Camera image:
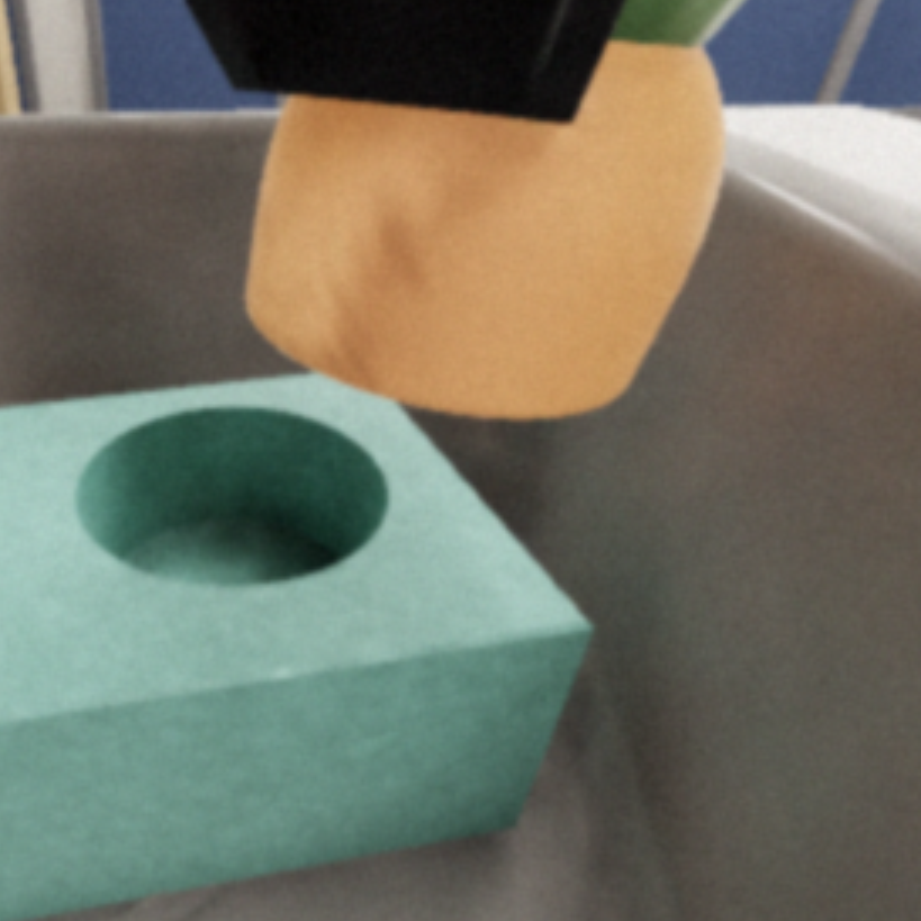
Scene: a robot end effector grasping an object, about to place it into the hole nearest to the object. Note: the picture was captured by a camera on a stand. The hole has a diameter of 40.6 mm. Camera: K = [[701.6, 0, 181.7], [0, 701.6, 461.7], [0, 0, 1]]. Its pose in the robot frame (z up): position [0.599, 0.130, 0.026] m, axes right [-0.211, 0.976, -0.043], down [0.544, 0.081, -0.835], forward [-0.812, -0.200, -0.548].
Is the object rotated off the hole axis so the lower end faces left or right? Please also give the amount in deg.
Left, 8 deg

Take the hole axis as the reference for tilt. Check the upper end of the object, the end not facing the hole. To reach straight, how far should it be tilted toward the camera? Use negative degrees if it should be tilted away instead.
-2°

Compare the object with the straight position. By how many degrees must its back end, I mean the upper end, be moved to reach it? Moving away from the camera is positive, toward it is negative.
+2°

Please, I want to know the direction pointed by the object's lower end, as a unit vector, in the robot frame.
[-0.02, -0.13, -0.99]

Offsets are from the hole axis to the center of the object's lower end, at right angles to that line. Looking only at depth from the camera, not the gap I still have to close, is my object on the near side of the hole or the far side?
It's on the near side.

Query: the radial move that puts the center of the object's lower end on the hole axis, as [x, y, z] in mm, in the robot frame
[-4.2, -21.2, 0.0]

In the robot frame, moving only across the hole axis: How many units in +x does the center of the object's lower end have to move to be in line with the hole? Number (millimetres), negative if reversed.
-4

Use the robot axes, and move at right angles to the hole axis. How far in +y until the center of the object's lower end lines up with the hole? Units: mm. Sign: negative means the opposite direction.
-21

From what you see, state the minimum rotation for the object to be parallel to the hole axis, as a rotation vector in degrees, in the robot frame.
[8, -1, 0]
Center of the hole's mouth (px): (229, 480)
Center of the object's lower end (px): (426, 323)
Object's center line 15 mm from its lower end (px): (474, 168)
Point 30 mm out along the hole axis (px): (227, 254)
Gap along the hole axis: 25 mm
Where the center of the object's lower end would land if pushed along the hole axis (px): (396, 515)
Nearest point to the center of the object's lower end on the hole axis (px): (227, 301)
